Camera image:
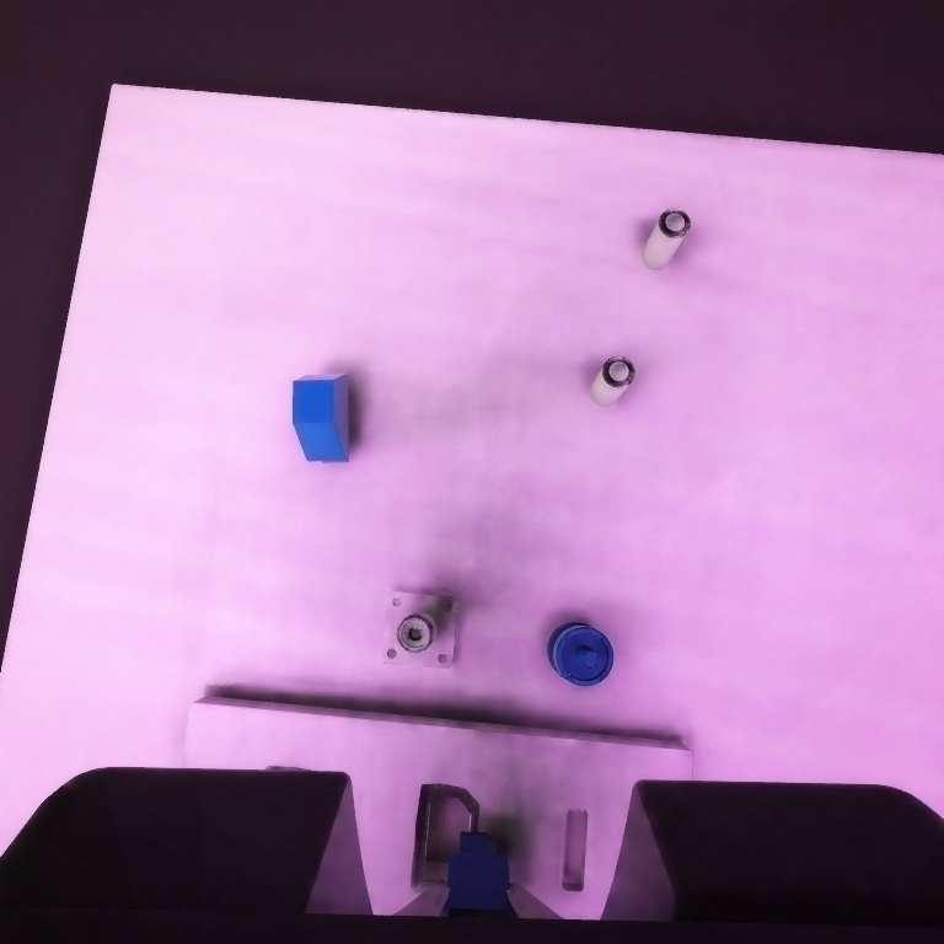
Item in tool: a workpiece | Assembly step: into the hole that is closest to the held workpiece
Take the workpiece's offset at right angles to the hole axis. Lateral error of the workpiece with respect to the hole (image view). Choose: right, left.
Right
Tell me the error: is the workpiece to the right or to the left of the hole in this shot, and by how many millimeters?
To the right, 7 millimeters
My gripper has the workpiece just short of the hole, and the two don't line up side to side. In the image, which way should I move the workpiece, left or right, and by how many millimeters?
Left, 7 mm
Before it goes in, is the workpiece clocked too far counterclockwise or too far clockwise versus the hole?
counterclockwise
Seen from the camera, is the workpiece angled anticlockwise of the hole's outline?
Yes
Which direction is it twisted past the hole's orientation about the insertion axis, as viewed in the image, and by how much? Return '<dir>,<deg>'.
counterclockwise,4
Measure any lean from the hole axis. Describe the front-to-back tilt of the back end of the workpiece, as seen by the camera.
Leaning away from the camera
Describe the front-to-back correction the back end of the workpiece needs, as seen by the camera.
Leaning toward the camera
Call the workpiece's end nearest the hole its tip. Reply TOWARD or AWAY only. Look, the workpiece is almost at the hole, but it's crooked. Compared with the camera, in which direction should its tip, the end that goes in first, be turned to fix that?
AWAY
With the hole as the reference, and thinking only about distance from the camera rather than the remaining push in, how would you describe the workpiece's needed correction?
Closer to the camera
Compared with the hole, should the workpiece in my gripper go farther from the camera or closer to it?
It should go closer to the camera.
